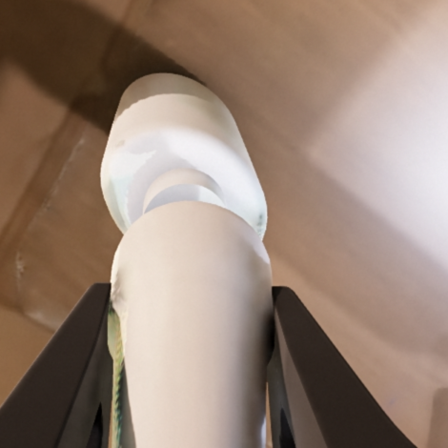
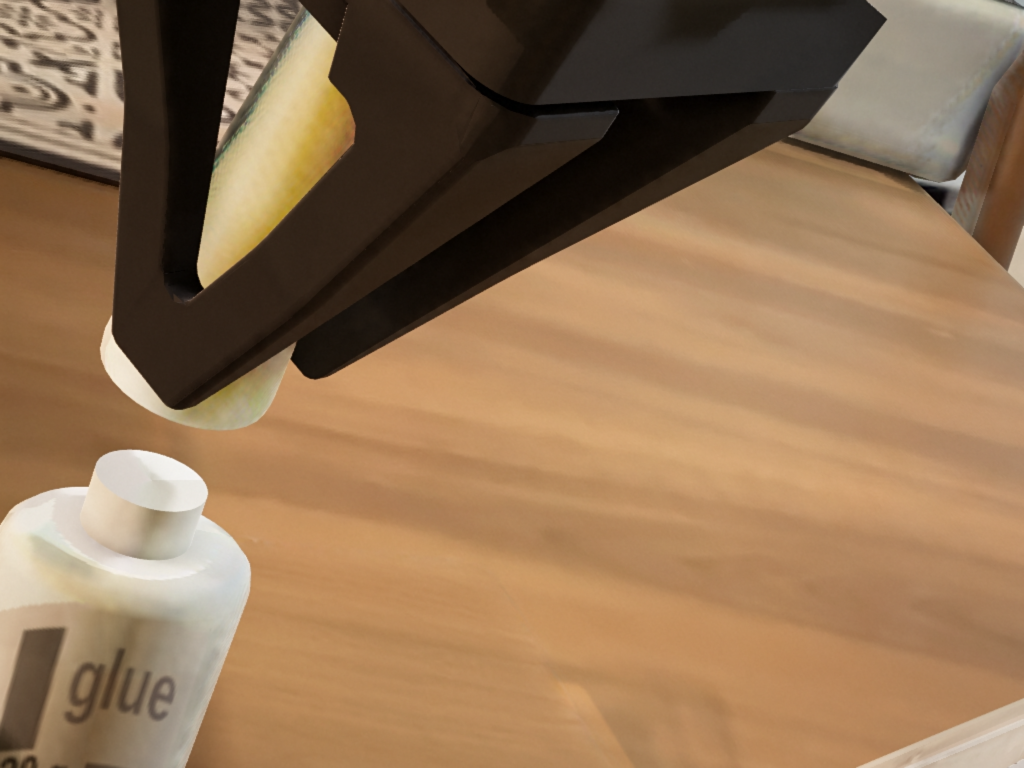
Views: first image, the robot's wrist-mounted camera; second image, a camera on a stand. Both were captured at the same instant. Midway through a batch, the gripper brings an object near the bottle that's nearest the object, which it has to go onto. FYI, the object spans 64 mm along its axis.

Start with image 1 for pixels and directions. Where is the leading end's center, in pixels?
(192, 268)
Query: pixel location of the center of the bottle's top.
(185, 226)
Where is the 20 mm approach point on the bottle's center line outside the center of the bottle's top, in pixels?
(189, 283)
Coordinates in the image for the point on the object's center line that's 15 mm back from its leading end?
(189, 341)
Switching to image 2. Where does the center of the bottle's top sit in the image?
(152, 480)
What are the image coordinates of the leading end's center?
(185, 374)
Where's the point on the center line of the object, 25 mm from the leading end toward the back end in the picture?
(253, 225)
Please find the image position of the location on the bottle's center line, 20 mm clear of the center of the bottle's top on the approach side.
(193, 353)
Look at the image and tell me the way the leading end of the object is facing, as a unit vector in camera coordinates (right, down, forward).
[-0.43, 0.75, 0.50]
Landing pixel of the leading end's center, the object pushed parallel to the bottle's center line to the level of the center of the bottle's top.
(151, 477)
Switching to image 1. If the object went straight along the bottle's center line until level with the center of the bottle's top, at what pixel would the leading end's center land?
(188, 222)
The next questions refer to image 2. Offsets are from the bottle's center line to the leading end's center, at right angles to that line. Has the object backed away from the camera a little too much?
Yes
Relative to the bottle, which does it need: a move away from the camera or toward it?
toward
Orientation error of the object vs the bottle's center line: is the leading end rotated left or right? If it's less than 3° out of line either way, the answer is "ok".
Left
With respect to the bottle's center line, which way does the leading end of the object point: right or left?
Left
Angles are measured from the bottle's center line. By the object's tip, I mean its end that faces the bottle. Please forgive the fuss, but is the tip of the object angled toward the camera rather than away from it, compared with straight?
No
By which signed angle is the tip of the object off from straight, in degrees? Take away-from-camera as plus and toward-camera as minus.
+9°
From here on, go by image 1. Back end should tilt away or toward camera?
toward
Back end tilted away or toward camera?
away
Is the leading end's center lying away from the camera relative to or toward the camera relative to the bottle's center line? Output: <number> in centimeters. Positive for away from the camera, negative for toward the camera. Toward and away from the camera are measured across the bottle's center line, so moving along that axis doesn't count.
-0.06
